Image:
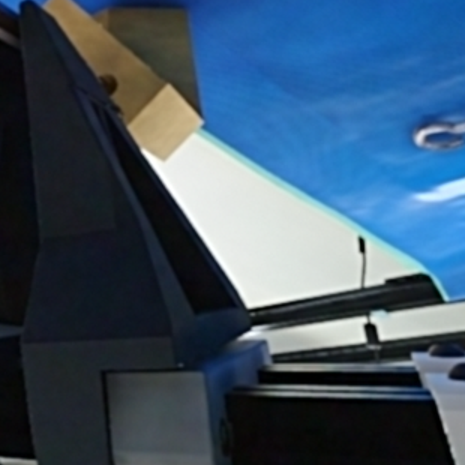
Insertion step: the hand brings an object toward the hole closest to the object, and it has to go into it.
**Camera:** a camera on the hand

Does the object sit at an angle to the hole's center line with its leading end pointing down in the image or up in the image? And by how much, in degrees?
up, 2.2°
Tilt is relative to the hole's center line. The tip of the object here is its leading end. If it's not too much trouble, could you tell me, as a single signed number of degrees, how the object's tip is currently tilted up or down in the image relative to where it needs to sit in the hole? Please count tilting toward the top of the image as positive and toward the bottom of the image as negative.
+2.2°
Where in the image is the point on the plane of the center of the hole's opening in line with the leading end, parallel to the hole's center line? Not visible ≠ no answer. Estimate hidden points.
(104, 85)
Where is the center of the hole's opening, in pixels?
(105, 85)
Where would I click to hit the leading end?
(101, 83)
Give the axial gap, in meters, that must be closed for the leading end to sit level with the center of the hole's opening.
0.003 m
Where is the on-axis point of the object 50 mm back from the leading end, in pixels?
(28, 37)
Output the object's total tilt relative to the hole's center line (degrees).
2.9°
